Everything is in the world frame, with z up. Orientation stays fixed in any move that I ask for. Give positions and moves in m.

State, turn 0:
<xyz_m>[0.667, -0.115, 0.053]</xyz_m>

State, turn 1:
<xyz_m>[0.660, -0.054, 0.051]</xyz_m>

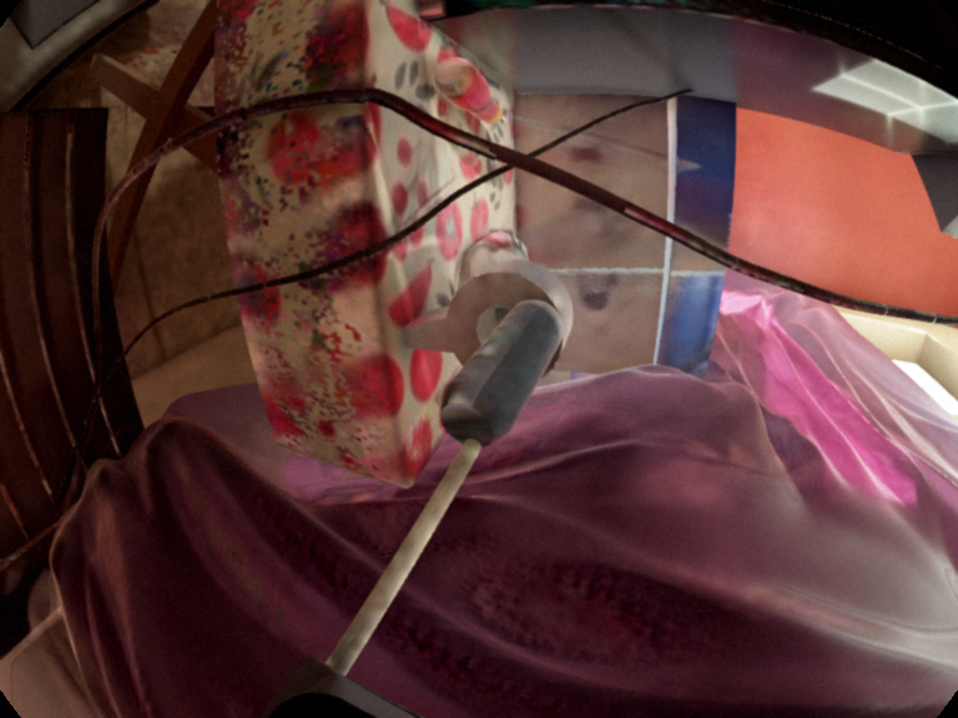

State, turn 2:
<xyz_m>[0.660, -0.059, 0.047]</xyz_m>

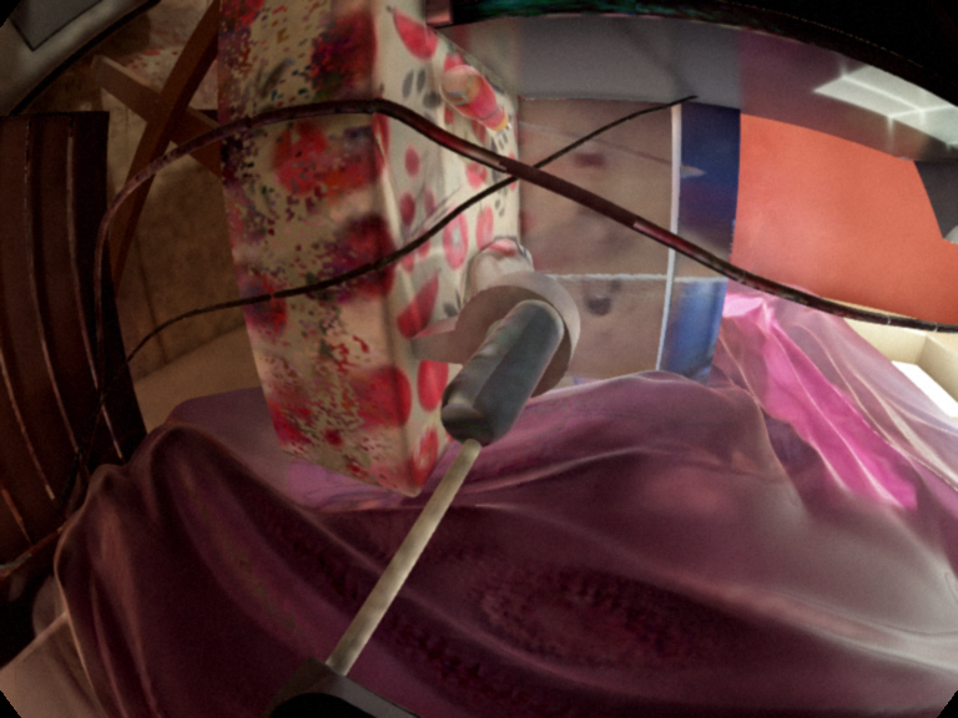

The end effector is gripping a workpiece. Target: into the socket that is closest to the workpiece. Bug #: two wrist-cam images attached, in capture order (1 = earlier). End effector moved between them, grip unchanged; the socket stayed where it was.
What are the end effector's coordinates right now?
[0.660, -0.059, 0.047]
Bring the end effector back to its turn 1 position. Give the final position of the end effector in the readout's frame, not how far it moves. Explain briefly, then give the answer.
Now at [0.660, -0.059, 0.047]
Move by [0.000, 0.005, 0.004]
x: 0.660 + 0.000 = 0.660
y: -0.059 + 0.005 = -0.054
z: 0.047 + 0.004 = 0.051
Final answer: [0.660, -0.054, 0.051]
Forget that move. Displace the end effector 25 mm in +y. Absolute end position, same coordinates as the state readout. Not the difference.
[0.660, -0.034, 0.047]
